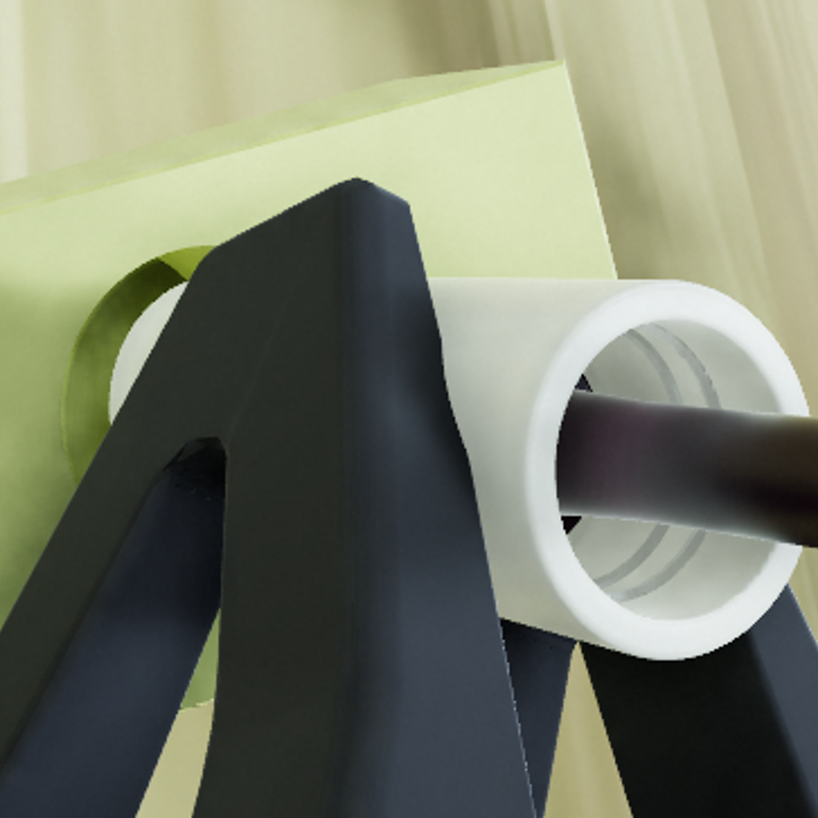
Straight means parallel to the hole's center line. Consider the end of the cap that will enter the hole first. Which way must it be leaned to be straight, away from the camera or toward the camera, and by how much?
Away from the camera, 5°
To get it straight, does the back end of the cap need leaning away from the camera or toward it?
Toward the camera
